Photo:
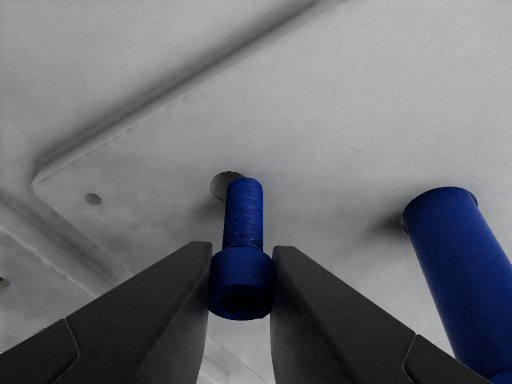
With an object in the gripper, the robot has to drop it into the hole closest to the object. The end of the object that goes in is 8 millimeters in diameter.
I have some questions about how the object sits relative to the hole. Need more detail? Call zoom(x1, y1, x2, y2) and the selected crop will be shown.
zoom(160, 150, 320, 310)
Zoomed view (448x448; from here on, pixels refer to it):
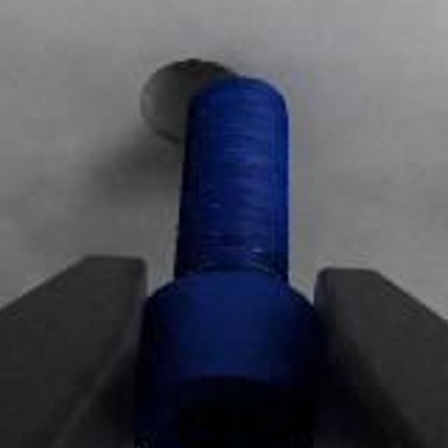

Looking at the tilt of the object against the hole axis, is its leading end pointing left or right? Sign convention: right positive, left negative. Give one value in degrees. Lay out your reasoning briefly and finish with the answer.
Leading end at (238, 113)
20 mm back along its center line: (229, 322)
If it were straight, that would be at (231, 306)
The difference has a component of 0.5 px left
At about 14.98 px/mm, that's 0.5 / 14.98 = 0.0 mm
Its back end leans asin(0.0 / 20) = 0° that way
=> 0

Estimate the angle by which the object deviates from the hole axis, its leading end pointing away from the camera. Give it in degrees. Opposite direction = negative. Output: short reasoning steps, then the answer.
If it were straight, the object would be seen about 40° from end-on
It's seen about 45° from end-on
Its back end leans 45 - 40 = 5° farther from the camera, so its leading end points closer to the camera
=> -5

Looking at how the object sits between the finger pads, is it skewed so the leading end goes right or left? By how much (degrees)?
0 deg

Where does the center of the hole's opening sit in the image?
(196, 106)

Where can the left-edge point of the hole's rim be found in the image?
(139, 103)

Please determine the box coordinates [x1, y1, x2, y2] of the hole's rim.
[140, 62, 251, 147]

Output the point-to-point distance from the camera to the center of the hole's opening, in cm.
9.4 cm

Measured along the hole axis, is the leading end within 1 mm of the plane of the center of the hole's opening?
Yes

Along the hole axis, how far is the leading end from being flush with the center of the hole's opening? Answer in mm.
0.8 mm

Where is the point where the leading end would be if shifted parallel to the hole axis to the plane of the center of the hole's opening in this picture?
(238, 107)
